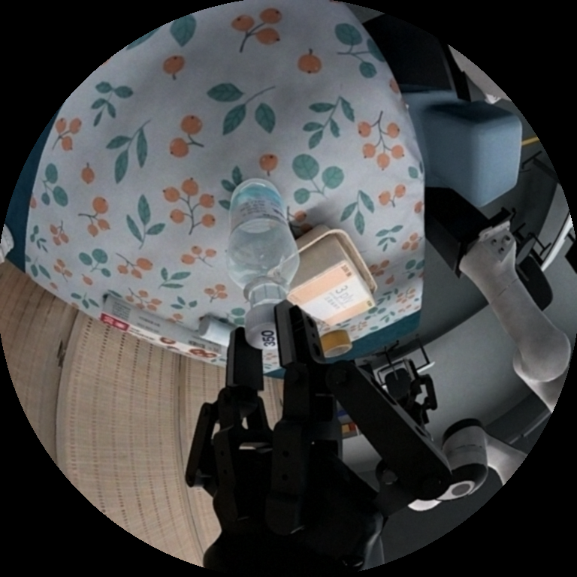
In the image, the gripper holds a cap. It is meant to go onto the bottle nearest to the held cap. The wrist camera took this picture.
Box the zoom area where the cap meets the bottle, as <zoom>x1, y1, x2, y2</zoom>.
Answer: <zoom>220, 270, 320, 370</zoom>
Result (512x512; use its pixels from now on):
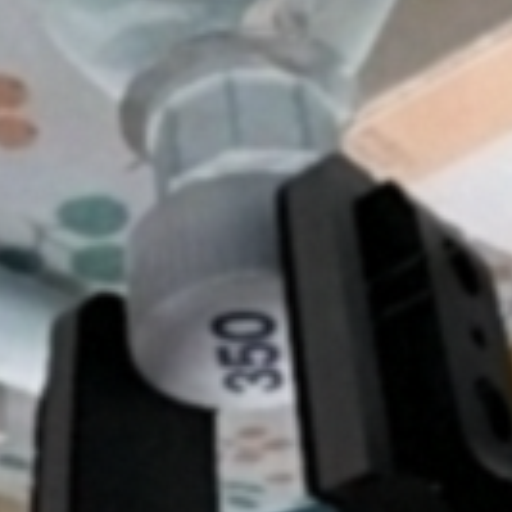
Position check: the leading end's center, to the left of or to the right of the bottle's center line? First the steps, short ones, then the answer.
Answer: Leading end at [246, 250], bottle at [253, 204]
Gap along the axis ≈ 6.4 mm
Pushed straight on, it lands at [240, 207]
Its miss has a component of 14.1 px to the left
Scale that way ≈ 7.96 px/mm
Offset = 14.1 / 7.96 = 1.8 mm
=> left
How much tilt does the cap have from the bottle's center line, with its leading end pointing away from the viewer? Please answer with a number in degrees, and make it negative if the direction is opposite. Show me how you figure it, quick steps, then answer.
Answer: If it were straight, the cap would be seen about 60° from end-on
It's seen about 53° from end-on
Its tail end leans 60 - 53 = 7° toward the viewer, so its leading end points away from the viewer
=> 7
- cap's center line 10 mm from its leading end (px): [255, 318]
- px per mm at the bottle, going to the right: 8.0
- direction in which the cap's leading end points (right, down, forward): [-0.17, -0.69, 0.70]
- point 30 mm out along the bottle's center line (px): [289, 427]
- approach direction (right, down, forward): [-0.18, -0.77, 0.61]
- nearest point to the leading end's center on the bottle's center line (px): [260, 247]
